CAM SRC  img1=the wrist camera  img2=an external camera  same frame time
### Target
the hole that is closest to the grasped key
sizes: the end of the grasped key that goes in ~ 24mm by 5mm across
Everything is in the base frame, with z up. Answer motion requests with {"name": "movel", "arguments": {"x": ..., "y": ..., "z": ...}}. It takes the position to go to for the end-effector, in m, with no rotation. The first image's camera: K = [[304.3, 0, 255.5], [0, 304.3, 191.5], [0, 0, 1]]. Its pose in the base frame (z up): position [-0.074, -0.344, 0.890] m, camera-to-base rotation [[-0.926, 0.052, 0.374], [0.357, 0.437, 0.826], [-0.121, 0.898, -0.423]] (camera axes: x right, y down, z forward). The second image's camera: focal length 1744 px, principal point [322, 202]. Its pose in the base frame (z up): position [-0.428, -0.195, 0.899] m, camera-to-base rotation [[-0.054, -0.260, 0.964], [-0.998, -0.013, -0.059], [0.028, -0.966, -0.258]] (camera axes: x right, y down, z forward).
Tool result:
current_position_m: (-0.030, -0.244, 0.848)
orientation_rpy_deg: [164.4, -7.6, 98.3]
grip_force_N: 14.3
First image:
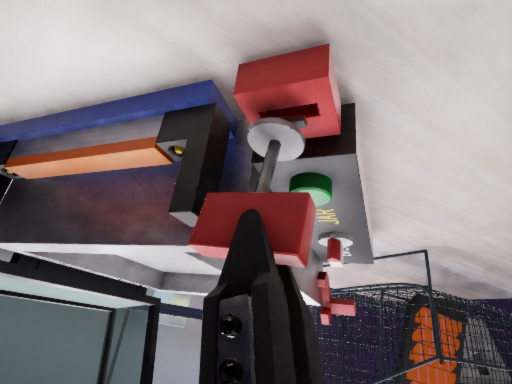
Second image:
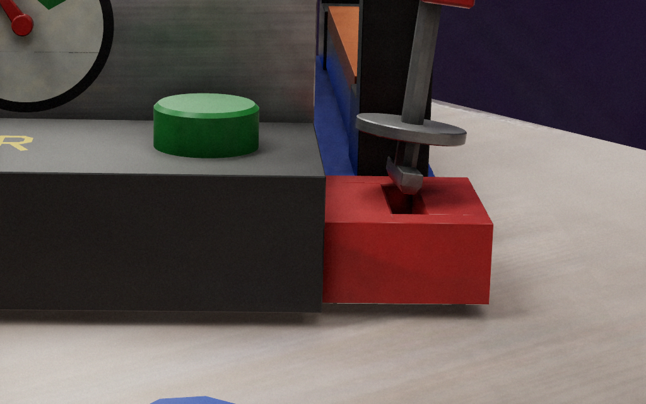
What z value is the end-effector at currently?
0.848 m

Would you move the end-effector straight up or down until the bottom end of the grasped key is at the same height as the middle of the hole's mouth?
{"name": "movel", "arguments": {"x": -0.030, "y": -0.244, "z": 0.846}}

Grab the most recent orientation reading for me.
[164.4, -7.6, 98.3]
